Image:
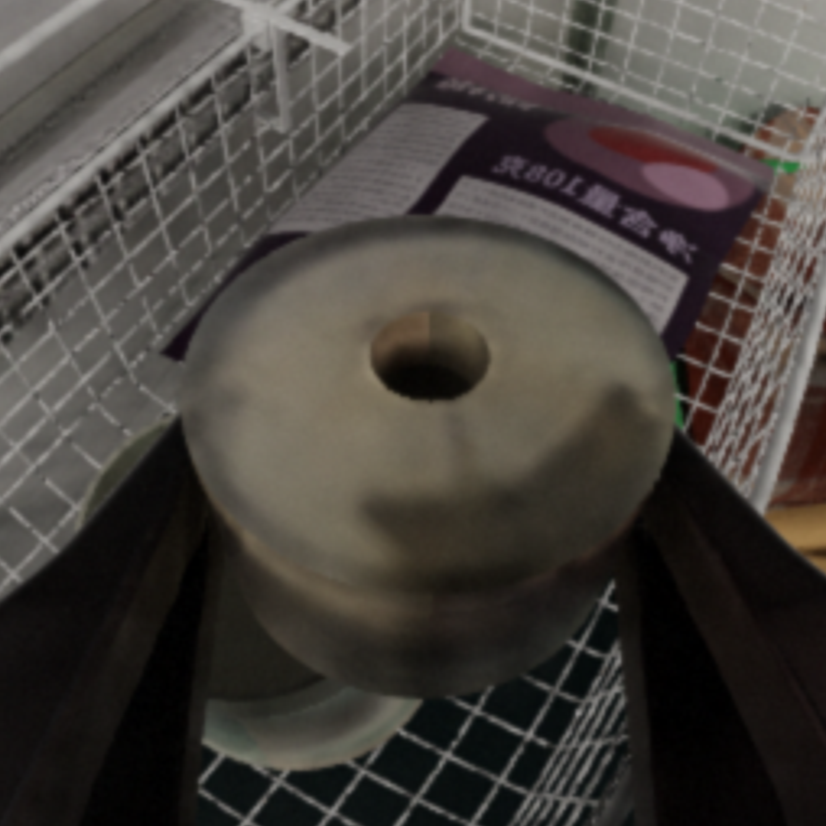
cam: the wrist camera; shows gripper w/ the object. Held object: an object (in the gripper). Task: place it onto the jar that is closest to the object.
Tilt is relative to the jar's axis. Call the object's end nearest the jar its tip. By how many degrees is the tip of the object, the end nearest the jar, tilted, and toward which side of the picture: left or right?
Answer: 3° to the left

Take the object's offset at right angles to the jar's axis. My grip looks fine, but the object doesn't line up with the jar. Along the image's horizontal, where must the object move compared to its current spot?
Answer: To the left of it.

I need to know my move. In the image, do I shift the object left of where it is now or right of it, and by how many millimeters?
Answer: Left of it, 25 mm

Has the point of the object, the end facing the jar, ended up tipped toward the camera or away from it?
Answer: Toward the camera

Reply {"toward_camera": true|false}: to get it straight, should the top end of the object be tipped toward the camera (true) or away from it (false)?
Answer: {"toward_camera": true}
